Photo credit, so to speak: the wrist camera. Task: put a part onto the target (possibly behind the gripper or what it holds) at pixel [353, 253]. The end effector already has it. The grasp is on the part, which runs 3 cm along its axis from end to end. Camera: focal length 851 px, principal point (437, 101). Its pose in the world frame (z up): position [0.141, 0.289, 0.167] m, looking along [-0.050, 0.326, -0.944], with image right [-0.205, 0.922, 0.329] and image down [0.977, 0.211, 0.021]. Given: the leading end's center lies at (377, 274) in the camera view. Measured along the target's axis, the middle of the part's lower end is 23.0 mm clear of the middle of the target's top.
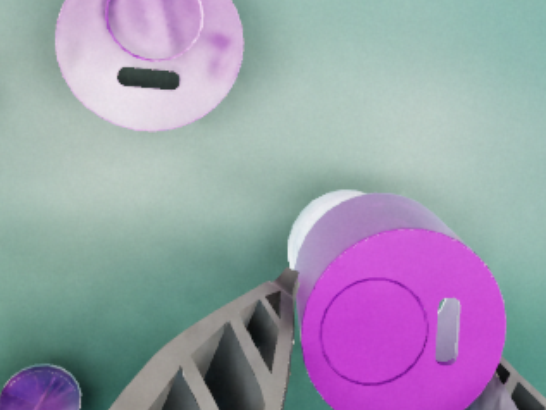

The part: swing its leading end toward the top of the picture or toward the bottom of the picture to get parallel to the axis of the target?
Down

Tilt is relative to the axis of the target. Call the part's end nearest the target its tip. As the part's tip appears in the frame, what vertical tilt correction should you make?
Tip tilted down

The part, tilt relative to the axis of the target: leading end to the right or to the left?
Right

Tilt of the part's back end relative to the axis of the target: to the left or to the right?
Left

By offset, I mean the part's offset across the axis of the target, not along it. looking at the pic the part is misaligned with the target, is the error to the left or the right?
to the left

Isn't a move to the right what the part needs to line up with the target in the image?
Yes

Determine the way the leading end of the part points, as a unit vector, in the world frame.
[-0.06, 0.13, -0.99]

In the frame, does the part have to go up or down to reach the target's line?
It has to go down in the frame.

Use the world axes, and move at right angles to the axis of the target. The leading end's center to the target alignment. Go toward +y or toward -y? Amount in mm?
+y, 1.7 mm

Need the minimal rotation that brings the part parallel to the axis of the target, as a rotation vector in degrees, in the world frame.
[-7, -4, 0]
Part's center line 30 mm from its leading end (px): (406, 331)
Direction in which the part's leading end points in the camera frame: [-0.20, -0.05, 0.98]
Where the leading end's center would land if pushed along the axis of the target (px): (345, 248)
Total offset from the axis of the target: 1.9 mm
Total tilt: 8 degrees
